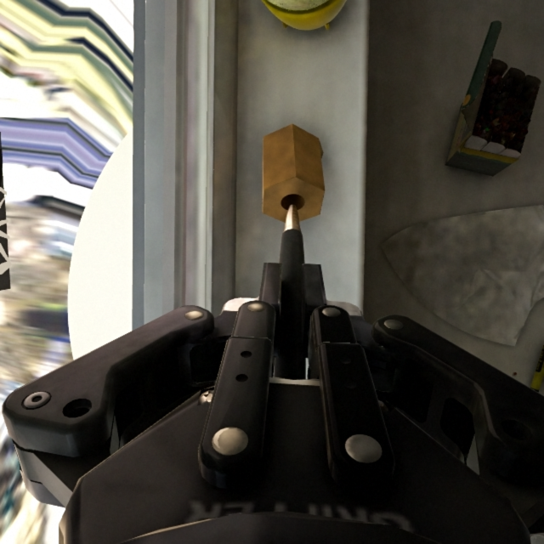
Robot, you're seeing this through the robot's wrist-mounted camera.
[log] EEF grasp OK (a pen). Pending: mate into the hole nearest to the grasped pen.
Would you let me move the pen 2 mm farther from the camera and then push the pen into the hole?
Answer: No. That move goes the wrong way. Tilt the pen's back end 3° right and 10° farther from the camera, pivoting on its leading end. Move the pen 2 mm closer to the camera. Then push it straight in.
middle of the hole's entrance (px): [292, 202]
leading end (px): [292, 206]
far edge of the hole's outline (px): [293, 210]
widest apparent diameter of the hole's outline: 24 px
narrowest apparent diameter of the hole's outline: 17 px
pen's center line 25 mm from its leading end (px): [292, 238]
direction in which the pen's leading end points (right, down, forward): [0.04, -0.71, 0.70]
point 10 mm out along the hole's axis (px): [293, 217]
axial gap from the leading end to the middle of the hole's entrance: 1 mm
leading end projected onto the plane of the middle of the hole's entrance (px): [292, 205]
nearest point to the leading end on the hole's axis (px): [292, 204]
